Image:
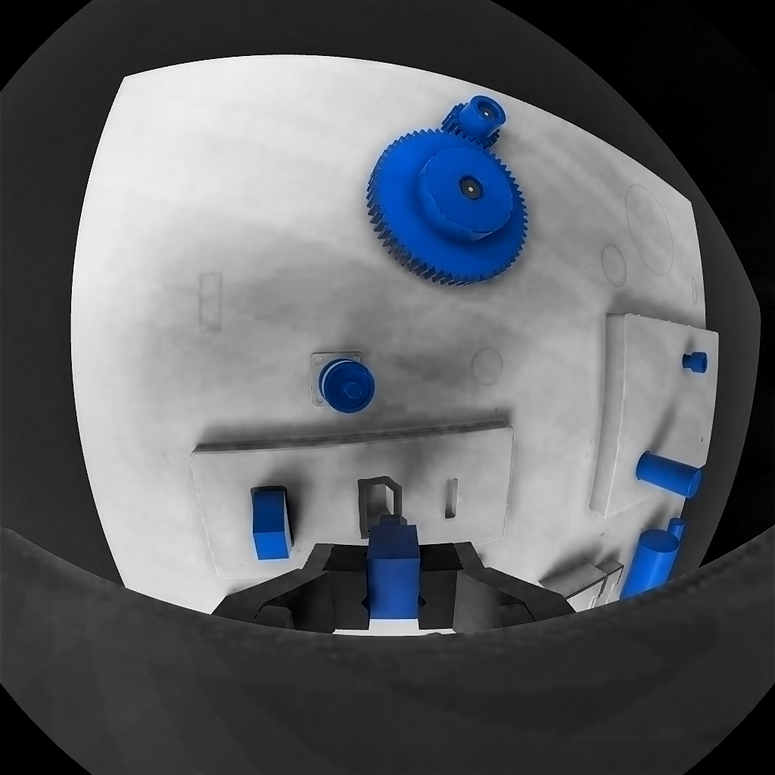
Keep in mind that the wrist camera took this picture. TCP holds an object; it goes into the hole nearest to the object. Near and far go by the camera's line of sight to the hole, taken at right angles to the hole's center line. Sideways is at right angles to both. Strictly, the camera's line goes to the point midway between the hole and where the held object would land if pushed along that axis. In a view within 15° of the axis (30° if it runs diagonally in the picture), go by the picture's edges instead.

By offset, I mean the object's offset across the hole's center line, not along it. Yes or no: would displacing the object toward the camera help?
Yes
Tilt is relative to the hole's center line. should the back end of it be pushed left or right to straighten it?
right
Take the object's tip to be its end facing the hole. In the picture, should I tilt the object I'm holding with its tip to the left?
Yes
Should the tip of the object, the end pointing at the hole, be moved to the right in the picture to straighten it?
No
